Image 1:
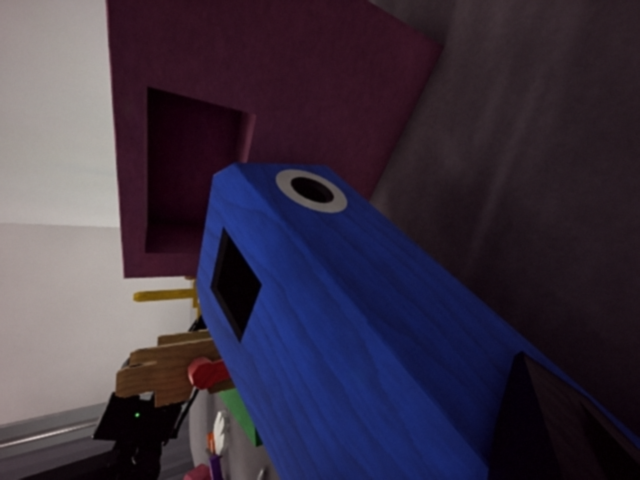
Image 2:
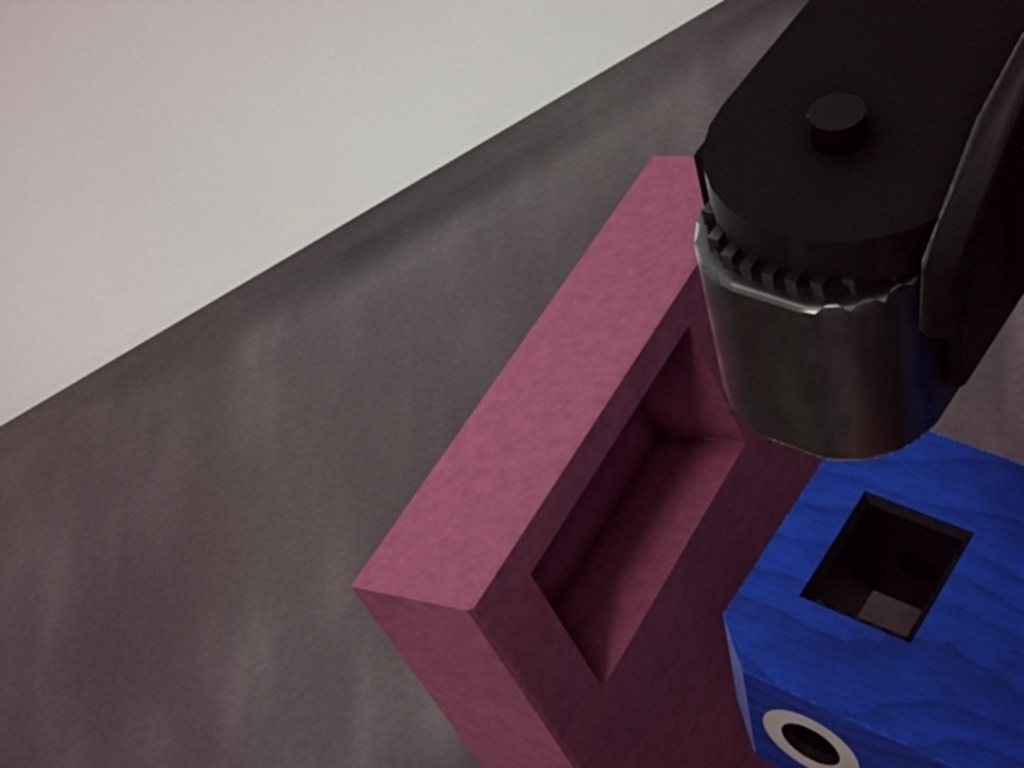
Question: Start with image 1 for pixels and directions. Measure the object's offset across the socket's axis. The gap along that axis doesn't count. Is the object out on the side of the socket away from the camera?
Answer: Yes

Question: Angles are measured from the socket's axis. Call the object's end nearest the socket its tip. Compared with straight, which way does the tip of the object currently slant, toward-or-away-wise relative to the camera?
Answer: Toward the camera

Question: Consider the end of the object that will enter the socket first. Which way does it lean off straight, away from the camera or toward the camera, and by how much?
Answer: Toward the camera, 10°

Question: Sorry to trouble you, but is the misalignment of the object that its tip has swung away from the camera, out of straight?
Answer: No

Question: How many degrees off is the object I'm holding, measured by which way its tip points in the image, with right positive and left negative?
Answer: -14°

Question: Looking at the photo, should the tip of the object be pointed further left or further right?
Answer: It should be pointed further right.

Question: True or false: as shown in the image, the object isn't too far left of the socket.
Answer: True

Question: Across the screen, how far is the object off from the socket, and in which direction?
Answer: 13 mm to the right

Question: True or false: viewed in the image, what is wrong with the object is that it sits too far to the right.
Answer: True
